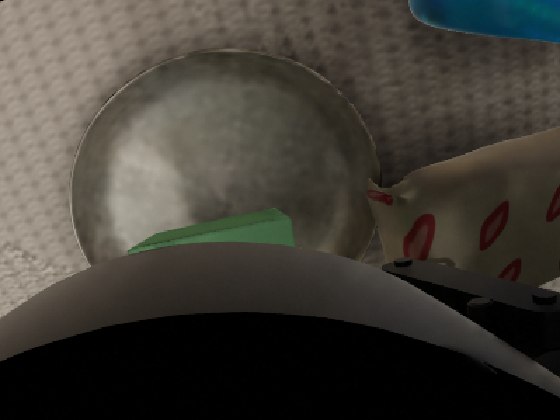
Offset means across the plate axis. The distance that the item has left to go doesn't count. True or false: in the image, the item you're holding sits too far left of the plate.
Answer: True

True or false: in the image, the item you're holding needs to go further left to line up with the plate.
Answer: False

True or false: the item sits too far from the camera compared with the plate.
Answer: True

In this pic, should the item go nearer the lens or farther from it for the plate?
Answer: Nearer

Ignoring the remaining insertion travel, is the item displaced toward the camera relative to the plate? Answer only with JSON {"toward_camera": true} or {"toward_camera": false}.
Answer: {"toward_camera": false}

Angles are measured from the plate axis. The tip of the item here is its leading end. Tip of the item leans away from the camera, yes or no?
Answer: Yes
